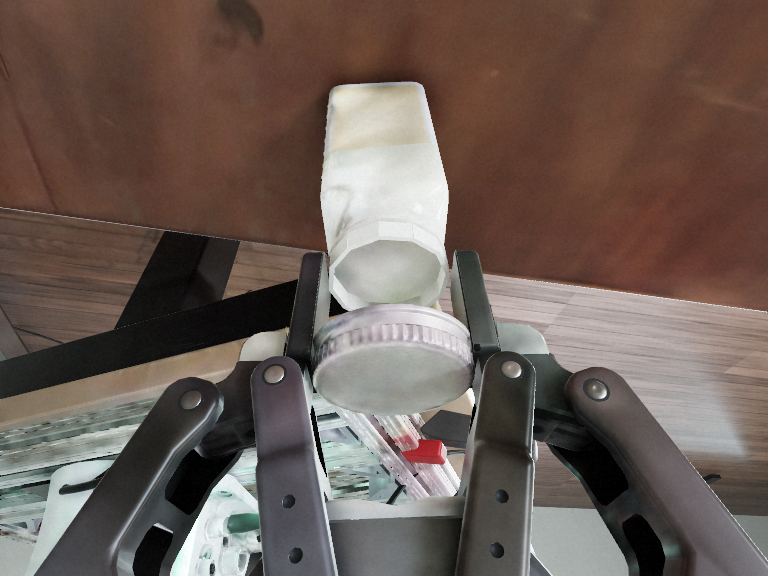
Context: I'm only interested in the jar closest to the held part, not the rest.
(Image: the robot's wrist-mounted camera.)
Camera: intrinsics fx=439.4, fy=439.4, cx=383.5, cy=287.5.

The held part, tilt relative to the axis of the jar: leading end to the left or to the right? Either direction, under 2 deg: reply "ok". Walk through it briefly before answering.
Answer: Leading end at (391, 350)
10 mm back along its center line: (393, 383)
If it were straight, that would be at (393, 382)
The difference has a component of 0.3 px to the left
At about 3.83 px/mm, that's 0.3 / 3.83 = 0.1 mm
Its back end leans asin(0.1 / 10) = 1° that way, so its leading end points to the right
Answer: ok

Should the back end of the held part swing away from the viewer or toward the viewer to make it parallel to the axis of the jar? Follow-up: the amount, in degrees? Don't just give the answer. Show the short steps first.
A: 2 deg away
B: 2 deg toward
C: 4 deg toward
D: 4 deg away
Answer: If it were straight, the held part would be seen about 55° from end-on
It's seen about 59° from end-on
Its back end leans 59 - 55 = 4° away from the viewer, so its leading end points toward the viewer
Answer: C
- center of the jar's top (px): (388, 282)
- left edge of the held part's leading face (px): (311, 354)
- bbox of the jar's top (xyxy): [328, 235, 449, 320]
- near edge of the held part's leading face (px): (388, 302)
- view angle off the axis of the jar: 46 deg
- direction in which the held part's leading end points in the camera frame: [-0.03, -0.78, 0.63]
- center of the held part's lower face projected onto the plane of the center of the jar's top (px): (387, 282)
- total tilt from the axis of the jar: 4 deg
